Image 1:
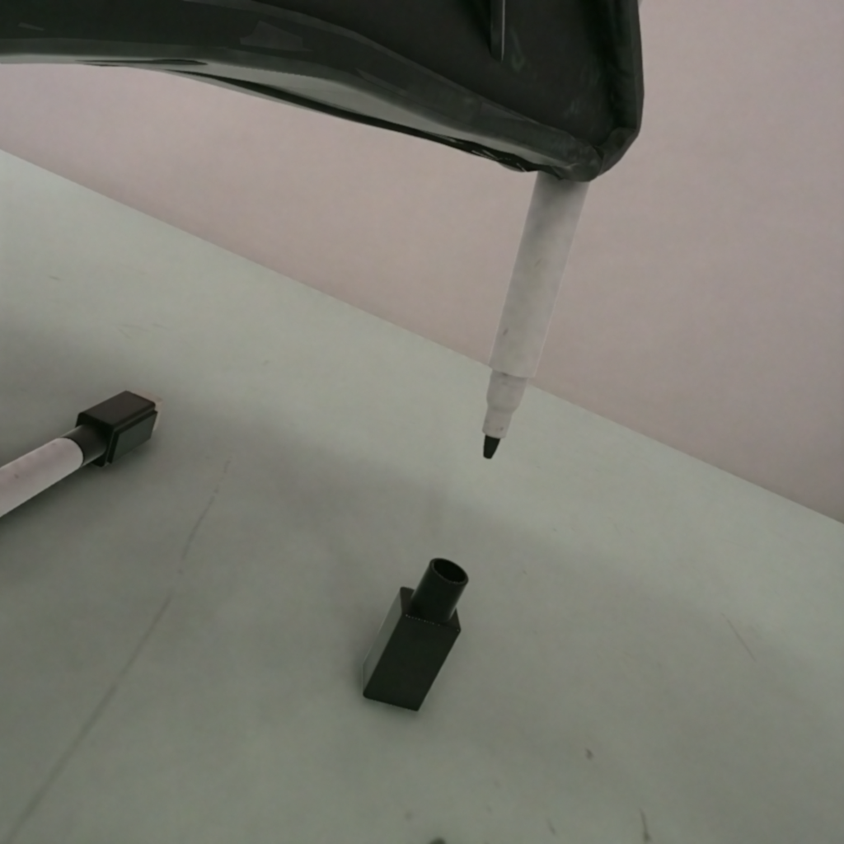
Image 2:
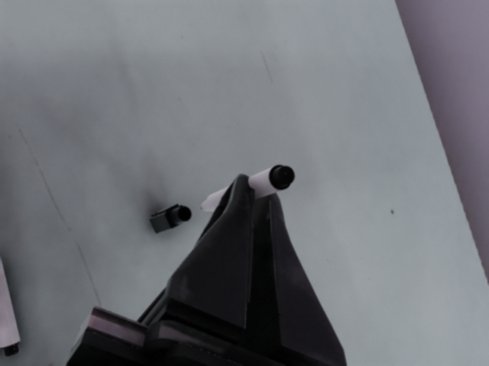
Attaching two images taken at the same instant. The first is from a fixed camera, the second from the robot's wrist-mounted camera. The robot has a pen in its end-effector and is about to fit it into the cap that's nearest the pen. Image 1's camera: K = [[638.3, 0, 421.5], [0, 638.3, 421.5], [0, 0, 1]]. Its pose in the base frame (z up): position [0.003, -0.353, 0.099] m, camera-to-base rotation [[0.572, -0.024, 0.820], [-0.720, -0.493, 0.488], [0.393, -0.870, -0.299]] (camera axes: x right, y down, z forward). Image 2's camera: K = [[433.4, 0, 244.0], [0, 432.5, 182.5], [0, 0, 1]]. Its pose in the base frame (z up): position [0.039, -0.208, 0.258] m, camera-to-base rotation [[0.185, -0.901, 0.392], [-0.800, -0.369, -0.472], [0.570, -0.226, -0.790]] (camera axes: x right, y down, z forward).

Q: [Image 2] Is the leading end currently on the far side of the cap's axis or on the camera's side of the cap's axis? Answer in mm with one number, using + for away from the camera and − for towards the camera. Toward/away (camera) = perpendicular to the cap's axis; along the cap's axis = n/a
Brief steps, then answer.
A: Image 2: leading end at (202, 207), cap at (184, 213)
Image 1: leading end at (487, 458), cap at (449, 570)
Let g be the gap along the axis, d the offset away from image 2's camera, and s the offset downward in image 2
s ≈ 0.3 mm
In image 2 it looks 9.7 mm out along the axis: 0.49 g + 0.87 d = 9.7
In image 1 it looks 22.8 mm out along the axis: 0.88 g + 0.13 d - 0.45 s = 22.8
Solving: g = 26.6 mm, d = -3.8 mm
=> -3.8

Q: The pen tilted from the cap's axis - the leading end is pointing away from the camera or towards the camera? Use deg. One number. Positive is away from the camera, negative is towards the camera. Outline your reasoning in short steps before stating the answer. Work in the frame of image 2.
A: Leading end at (202, 207)
50 mm back along its center line: (241, 192)
If it were straight, that would be at (258, 187)
The difference has a component of 16.6 px towards the camera
At about 1.8 px/mm, that's 16.6 / 1.8 = 9.2 mm
Its tail end leans asin(9.2 / 50) = 11° that way, so its leading end points away from the camera
=> 11
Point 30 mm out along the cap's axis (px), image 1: (511, 449)
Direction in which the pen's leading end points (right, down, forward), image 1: [-0.22, 0.93, 0.31]
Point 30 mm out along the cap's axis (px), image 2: (210, 204)
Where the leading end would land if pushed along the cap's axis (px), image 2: (179, 216)
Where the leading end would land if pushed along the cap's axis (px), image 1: (433, 565)
